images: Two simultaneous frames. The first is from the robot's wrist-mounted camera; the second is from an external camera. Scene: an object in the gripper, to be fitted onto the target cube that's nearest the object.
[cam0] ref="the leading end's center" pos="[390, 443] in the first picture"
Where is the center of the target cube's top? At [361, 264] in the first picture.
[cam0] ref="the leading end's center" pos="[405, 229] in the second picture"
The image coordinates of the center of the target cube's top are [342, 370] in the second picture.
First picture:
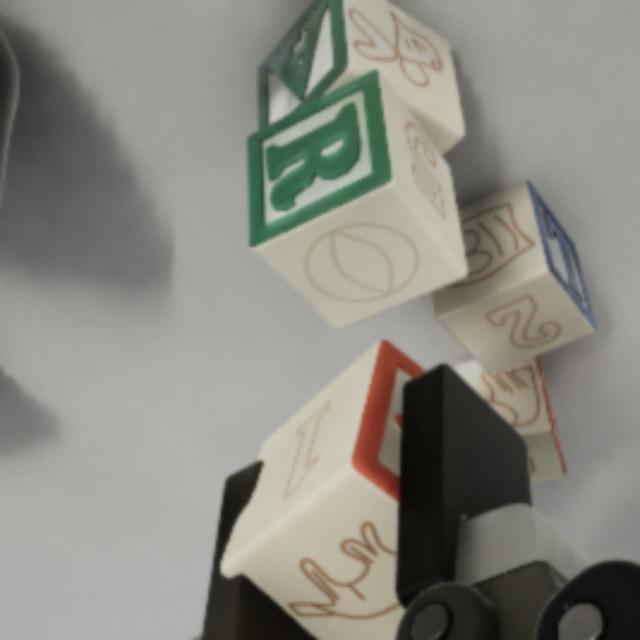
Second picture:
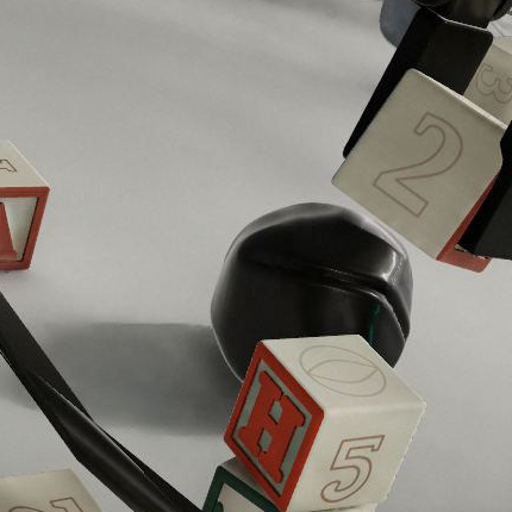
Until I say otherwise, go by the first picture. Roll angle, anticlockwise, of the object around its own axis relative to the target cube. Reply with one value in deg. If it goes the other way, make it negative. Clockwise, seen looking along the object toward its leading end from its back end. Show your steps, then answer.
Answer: Across its leading end, its midline runs from [319, 389] to [457, 494]
Matched to the target cube, that would run from [344, 374] to [432, 506]
So it's rolled about 20° anticlockwise
Final answer: 20
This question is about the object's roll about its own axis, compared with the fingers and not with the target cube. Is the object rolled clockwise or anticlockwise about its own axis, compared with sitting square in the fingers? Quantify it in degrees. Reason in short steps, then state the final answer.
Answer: Across its leading end, its midline runs from [319, 389] to [457, 494]
Square in the fingers, that would run from [332, 380] to [444, 502]
So it's rolled about 11° anticlockwise
Final answer: anticlockwise, 11°
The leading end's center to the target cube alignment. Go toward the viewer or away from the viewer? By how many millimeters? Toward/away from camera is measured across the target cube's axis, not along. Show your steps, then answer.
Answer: The first picture: leading end at [390, 443], target cube at [361, 264]
The second picture: leading end at [405, 229], target cube at [342, 370]
Let g be the gap along the axis, d the offset away from the first picture's camera, and s the offset to the right in the first picture
s ≈ 1.6 mm
In the first picture it looks 28.9 mm out along the axis: 0.75 g + 0.66 d = 28.9
In the second picture it looks 1.5 mm across the axis (right is positive): -0.95 d + 0.32 s = 1.5
Solving: g = 39.4 mm, d = -1.0 mm
Final answer: away, 1.0 mm
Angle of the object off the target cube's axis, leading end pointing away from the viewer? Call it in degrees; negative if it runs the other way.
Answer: 19
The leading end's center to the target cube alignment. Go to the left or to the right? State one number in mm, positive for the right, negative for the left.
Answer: -1.6
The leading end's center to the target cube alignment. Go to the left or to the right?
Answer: left
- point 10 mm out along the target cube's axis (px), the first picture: [366, 306]
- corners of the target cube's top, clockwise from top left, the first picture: [246, 249], [392, 178], [471, 278], [335, 335]
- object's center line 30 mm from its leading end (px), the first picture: [362, 581]
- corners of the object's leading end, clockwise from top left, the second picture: [327, 182], [377, 200], [481, 275], [436, 262]
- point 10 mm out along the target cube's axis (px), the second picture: [356, 335]
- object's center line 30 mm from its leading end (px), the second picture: [485, 115]
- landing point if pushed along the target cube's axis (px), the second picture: [348, 375]
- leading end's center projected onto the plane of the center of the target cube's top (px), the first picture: [370, 259]
